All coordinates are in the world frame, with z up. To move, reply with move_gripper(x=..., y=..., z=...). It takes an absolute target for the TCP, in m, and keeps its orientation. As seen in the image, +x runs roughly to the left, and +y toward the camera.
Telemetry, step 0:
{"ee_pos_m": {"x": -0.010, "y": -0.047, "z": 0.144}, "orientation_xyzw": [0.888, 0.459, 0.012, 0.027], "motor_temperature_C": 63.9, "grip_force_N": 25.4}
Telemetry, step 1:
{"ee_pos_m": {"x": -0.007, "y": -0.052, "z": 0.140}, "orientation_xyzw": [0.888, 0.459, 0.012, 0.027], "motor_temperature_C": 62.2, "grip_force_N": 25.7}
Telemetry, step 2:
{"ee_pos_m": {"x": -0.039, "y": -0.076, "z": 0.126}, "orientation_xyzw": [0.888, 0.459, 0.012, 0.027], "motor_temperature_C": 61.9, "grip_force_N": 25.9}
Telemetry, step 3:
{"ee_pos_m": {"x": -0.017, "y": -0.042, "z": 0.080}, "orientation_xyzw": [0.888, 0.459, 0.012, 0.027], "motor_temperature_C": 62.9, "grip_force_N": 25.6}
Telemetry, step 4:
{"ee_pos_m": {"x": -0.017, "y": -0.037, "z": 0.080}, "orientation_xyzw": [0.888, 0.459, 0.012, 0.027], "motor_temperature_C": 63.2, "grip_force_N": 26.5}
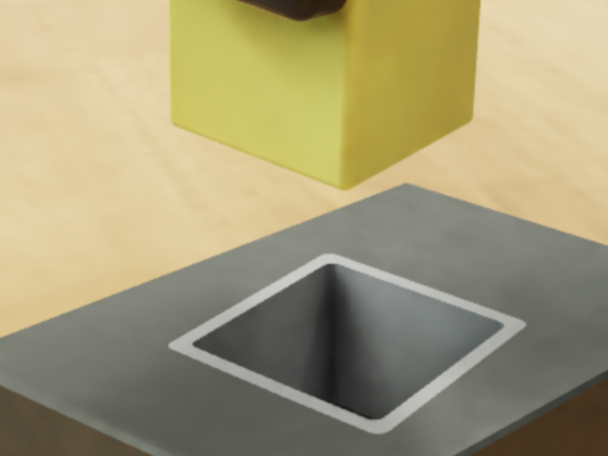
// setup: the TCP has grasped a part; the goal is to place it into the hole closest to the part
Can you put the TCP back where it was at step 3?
move_gripper(x=-0.017, y=-0.042, z=0.080)
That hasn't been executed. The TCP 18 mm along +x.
move_gripper(x=0.001, y=-0.037, z=0.080)
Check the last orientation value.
[0.888, 0.459, 0.012, 0.027]
